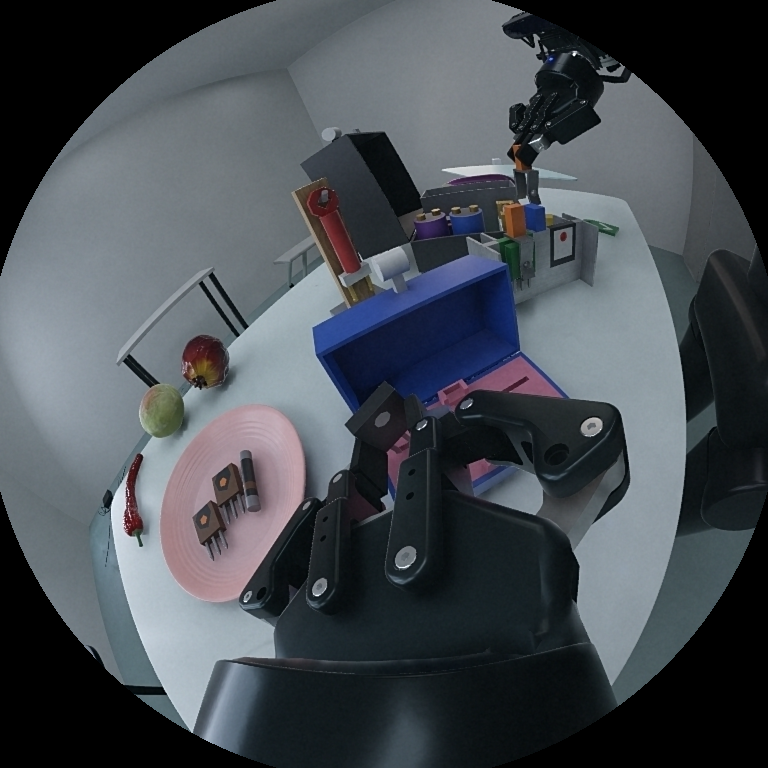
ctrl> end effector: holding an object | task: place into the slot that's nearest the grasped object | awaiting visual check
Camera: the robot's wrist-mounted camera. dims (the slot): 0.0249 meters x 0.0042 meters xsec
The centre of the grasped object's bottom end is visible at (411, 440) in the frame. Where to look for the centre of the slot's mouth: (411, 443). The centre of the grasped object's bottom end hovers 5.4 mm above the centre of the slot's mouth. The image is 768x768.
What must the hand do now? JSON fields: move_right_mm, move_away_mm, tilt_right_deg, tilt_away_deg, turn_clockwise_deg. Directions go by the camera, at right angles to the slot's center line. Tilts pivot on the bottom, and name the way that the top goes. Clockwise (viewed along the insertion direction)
{"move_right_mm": -0.9, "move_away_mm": 1.6, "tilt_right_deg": 12, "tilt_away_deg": 5, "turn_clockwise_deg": 16}

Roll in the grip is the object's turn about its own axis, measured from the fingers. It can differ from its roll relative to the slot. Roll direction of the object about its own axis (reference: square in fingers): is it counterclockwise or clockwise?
counterclockwise
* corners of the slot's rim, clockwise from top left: (393, 449), (426, 432), (429, 437), (395, 454)
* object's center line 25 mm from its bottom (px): (394, 427)
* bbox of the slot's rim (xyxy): [393, 432, 429, 454]
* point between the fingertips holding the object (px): (394, 425)
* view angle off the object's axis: 29°
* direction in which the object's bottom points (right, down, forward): [0.47, 0.47, 0.75]
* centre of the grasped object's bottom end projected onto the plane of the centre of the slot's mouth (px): (413, 444)
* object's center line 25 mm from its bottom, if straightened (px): (401, 420)
